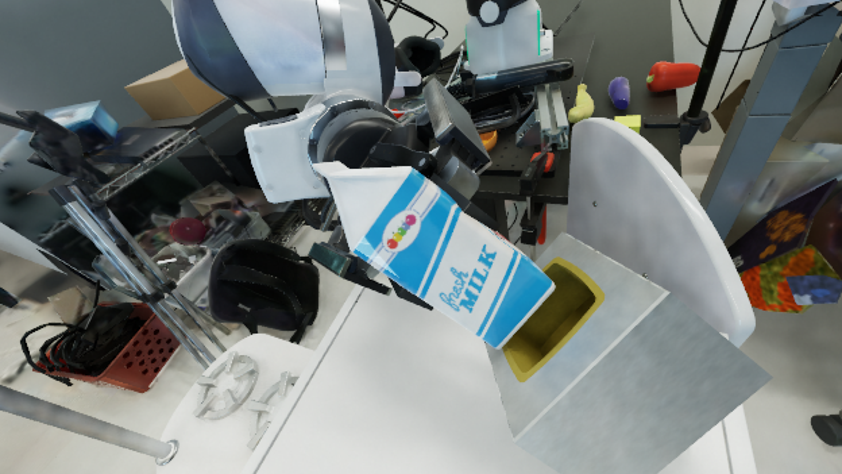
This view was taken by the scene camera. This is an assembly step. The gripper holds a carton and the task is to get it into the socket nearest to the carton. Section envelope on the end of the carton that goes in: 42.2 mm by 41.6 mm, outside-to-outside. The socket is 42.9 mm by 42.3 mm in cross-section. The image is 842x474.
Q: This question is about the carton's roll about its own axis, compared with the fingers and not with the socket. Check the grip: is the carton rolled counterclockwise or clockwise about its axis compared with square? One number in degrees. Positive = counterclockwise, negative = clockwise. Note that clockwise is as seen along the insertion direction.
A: -1
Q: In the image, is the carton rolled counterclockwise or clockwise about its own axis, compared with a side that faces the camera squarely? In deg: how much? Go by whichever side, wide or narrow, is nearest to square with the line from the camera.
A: Clockwise, 10°
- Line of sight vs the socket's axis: 59°
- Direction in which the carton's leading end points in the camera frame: [0.79, 0.58, 0.19]
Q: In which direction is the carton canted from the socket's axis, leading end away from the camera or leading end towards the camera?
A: Away
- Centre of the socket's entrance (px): x=540, y=312
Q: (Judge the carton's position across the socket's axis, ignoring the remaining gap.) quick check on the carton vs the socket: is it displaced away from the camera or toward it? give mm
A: away from the camera, 19.9 mm
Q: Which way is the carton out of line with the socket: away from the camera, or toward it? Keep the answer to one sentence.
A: It is out of line away from the camera.
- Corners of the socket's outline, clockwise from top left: x=555, y=258, x=603, y=297, x=521, y=380, x=497, y=322
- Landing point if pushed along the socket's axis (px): x=518, y=303
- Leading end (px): x=514, y=300
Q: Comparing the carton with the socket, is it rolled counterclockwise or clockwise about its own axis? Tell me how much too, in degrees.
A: Counterclockwise, 2°
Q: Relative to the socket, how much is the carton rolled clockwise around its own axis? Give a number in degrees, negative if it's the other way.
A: -2
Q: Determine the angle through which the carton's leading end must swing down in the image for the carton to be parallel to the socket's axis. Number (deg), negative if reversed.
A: 0
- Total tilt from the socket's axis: 3°
